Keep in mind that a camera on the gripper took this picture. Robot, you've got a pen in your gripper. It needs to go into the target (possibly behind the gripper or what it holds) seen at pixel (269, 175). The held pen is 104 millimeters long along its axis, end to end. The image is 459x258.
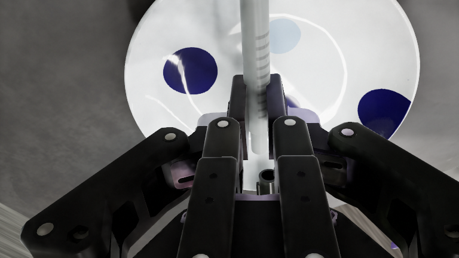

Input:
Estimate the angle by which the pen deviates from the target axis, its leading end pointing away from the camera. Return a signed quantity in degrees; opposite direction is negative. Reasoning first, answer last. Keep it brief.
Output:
If it were straight, the pen would be seen about 54° from end-on
It's seen about 38° from end-on
Its tail end leans 54 - 38 = 16° toward the camera, so its leading end points away from the camera
Final answer: +16

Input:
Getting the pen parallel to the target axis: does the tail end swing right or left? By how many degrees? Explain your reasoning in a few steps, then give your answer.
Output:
Leading end at [259, 148]
50 mm back along its center line: [256, 78]
If it were straight, that would be at [255, 61]
The difference has a component of 0.9 px right
At about 2.23 px/mm, that's 0.9 / 2.23 = 0.4 mm
Its tail end leans asin(0.4 / 50) = 0° that way
Final answer: 0 deg

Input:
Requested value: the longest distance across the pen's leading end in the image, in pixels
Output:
16 px

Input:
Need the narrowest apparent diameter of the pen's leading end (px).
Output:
13 px

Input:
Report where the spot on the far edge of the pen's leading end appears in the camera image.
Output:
[259, 142]

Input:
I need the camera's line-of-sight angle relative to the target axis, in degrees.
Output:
50 deg

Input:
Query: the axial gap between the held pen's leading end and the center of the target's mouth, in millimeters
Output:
21.0 mm

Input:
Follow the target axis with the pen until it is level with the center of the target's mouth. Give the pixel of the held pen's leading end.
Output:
[260, 177]

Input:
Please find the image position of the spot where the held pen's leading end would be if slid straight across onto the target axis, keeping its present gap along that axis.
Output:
[268, 145]
